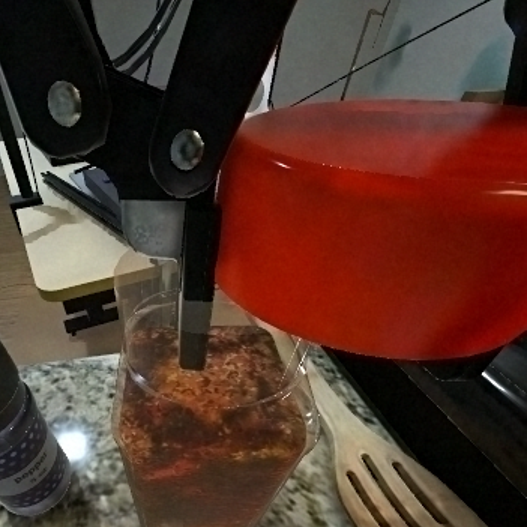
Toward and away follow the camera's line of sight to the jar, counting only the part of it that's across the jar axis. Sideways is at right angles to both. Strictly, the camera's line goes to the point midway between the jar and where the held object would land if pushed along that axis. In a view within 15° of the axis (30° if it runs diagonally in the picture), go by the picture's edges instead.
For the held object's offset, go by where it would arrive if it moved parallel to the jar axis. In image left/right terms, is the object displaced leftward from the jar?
No
